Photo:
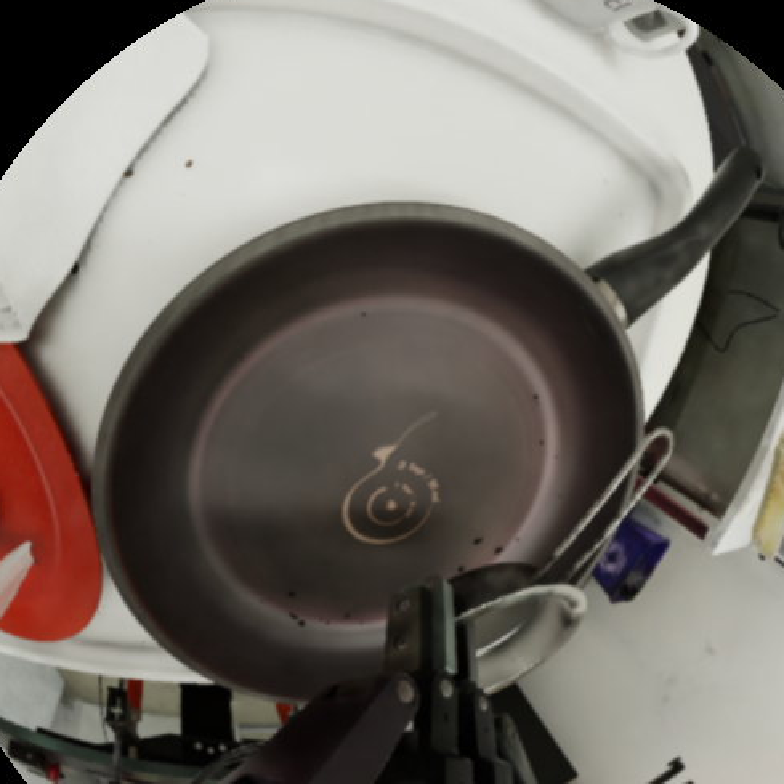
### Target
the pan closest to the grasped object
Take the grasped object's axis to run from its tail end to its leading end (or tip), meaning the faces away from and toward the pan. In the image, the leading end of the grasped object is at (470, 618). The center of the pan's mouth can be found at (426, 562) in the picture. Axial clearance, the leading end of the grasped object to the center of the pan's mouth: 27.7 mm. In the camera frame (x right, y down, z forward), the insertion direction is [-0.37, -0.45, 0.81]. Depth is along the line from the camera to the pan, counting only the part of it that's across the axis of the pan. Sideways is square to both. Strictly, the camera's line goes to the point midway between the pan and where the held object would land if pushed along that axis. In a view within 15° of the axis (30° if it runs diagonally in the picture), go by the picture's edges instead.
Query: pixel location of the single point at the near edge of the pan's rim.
(261, 253)
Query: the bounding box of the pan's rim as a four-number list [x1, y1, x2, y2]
[106, 221, 638, 704]
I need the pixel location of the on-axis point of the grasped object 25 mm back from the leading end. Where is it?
(491, 660)
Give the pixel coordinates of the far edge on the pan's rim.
(487, 661)
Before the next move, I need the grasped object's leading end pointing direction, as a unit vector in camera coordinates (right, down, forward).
[-0.31, -0.50, 0.81]
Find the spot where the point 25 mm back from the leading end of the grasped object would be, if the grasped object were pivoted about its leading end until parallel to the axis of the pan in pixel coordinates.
(494, 657)
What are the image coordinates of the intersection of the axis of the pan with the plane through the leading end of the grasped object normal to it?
(449, 603)
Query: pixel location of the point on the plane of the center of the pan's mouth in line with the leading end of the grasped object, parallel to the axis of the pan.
(447, 581)
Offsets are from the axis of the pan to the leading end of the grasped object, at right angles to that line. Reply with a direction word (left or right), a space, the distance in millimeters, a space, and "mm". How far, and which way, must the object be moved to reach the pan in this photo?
left 5 mm
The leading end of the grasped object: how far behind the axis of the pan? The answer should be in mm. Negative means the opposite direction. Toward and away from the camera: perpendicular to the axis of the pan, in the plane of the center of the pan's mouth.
+22
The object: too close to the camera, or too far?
Too far
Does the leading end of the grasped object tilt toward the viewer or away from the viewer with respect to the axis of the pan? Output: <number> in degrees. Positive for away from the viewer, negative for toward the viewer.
-1
